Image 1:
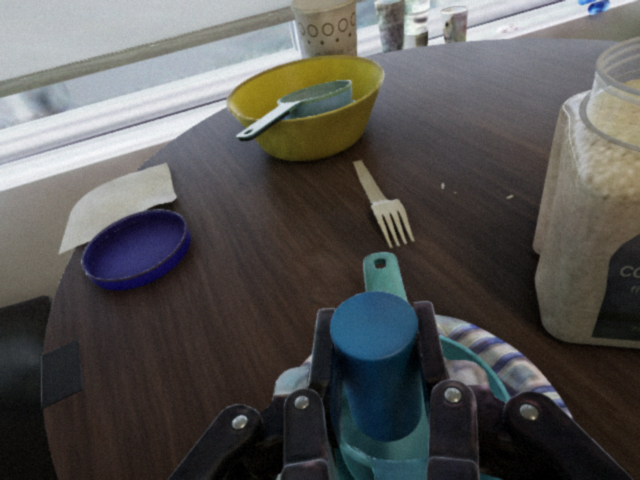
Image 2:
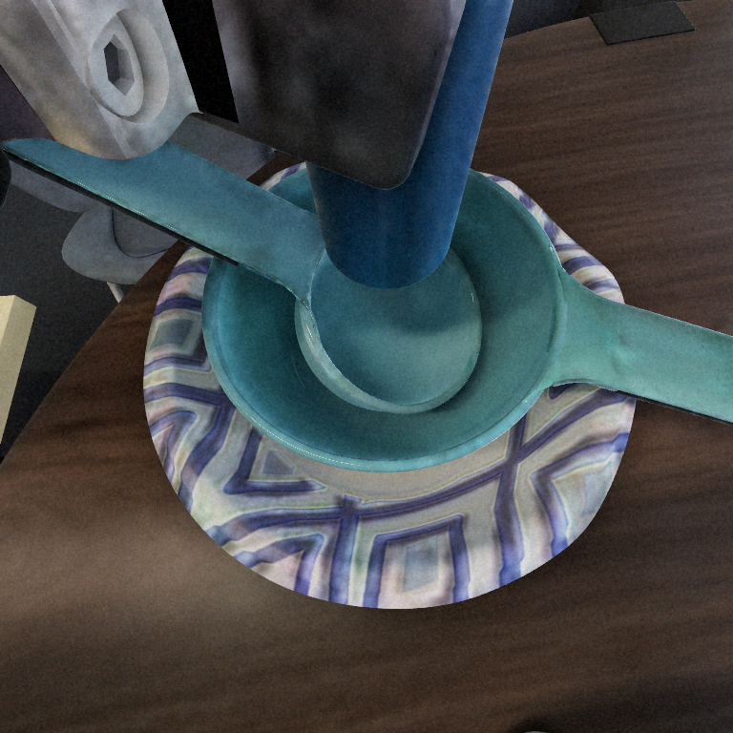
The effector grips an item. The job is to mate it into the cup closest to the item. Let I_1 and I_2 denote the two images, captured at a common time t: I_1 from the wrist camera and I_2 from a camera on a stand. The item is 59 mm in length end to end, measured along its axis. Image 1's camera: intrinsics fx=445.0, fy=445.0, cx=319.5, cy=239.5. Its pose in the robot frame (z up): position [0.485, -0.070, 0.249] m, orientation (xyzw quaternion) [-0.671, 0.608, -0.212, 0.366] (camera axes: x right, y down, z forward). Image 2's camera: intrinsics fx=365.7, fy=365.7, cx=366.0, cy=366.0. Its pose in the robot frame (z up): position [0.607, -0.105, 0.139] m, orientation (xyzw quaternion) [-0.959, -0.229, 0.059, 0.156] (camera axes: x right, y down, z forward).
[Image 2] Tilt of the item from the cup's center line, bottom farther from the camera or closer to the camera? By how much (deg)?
0.6° closer

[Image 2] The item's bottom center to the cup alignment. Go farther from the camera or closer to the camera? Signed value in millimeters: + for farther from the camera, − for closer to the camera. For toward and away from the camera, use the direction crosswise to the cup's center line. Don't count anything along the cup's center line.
-9.4

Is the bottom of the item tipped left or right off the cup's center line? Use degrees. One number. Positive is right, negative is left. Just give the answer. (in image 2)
+0.1

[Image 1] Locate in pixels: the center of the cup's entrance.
(408, 411)

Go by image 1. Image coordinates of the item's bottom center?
(386, 407)

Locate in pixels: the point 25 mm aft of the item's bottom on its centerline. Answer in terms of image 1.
(381, 376)

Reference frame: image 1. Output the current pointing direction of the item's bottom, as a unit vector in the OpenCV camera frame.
[0.17, 0.75, 0.64]

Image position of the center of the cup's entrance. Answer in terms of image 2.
(381, 286)

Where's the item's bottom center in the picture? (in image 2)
(387, 235)

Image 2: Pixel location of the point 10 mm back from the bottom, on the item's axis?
(387, 204)

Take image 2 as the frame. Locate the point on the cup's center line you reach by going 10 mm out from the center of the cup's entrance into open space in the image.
(381, 262)

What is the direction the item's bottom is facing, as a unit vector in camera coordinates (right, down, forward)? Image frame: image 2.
[0.04, 0.34, 0.94]

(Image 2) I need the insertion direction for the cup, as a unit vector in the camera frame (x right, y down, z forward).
[0.04, 0.33, 0.94]

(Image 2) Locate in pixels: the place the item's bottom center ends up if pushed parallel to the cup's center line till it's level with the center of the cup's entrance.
(386, 254)

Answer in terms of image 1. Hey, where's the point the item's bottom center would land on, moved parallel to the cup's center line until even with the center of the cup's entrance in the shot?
(387, 416)
